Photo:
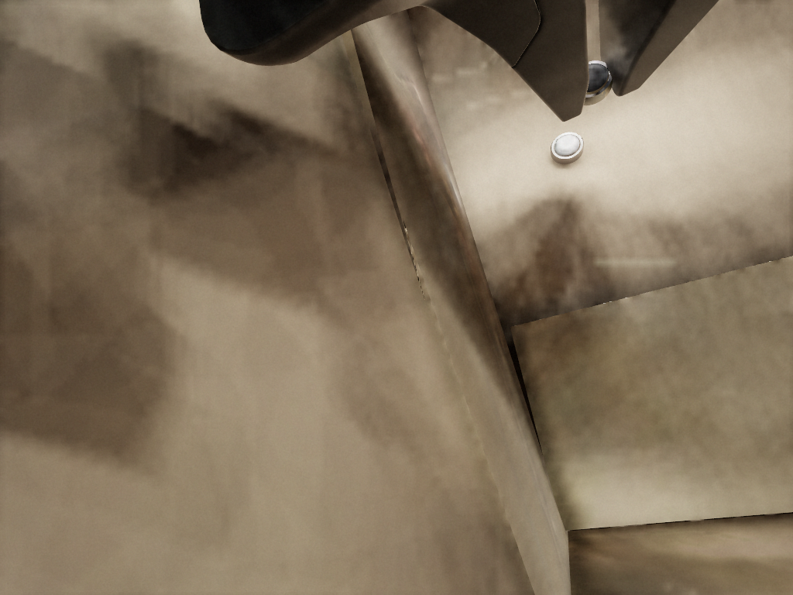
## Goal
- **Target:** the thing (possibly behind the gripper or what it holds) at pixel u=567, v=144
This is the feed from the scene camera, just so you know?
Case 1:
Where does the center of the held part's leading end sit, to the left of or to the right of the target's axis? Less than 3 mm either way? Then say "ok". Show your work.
Bottom at (589, 87), target at (567, 144)
Gap along the axis ≈ 23.4 mm
Pushed straight on, it lands at (583, 144)
Its miss has a component of 16.7 px to the right
Scale that way ≈ 3.94 px/mm
Offset = 16.7 / 3.94 = 4.2 mm
Answer: right

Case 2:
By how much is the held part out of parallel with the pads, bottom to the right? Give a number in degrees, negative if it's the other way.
0

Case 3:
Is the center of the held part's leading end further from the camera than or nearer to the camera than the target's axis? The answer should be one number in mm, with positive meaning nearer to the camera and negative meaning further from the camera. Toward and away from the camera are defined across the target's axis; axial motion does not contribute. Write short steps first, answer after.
Bottom at (589, 87), target at (567, 144)
Gap along the axis ≈ 23.4 mm
Pushed straight on, it lands at (583, 144)
Its miss has a component of 2.2 px nearer to the camera
Scale that way ≈ 3.29 px/mm
Offset = 2.2 / 3.29 = 0.7 mm
Answer: 0.7
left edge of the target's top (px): (550, 145)
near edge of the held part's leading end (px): (588, 106)
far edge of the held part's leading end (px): (590, 68)
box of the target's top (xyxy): [551, 130, 584, 158]
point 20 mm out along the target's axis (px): (568, 97)
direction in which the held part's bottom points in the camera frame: [0.40, 0.10, 0.91]
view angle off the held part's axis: 33°
